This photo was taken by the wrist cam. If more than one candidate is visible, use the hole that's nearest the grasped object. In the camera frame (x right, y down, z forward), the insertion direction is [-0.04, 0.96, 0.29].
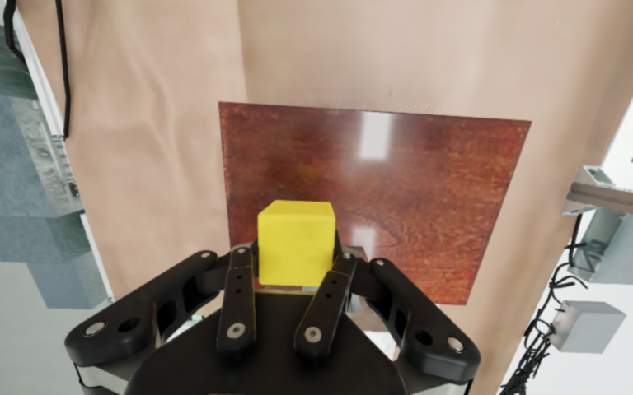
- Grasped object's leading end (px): [298, 268]
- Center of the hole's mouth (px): [329, 288]
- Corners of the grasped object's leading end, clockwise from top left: [274, 253], [328, 255], [331, 288], [258, 285]
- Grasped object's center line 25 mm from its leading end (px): [299, 238]
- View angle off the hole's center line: 48°
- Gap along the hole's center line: 36 mm
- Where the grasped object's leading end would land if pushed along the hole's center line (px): [298, 303]
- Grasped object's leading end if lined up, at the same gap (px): [332, 255]
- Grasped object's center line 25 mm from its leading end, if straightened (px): [299, 240]

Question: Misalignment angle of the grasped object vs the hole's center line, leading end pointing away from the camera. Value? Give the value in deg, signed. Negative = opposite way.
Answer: -8

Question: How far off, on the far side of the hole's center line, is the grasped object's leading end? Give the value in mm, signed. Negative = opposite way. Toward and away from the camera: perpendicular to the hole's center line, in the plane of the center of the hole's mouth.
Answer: -19

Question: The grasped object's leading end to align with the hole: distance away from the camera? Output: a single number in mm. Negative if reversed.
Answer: 19

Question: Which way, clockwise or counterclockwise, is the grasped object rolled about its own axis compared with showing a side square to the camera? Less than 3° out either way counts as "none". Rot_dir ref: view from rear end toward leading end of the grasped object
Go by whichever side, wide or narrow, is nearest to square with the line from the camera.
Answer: Clockwise

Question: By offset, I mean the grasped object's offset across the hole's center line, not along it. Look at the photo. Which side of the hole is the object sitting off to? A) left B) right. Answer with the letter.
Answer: A
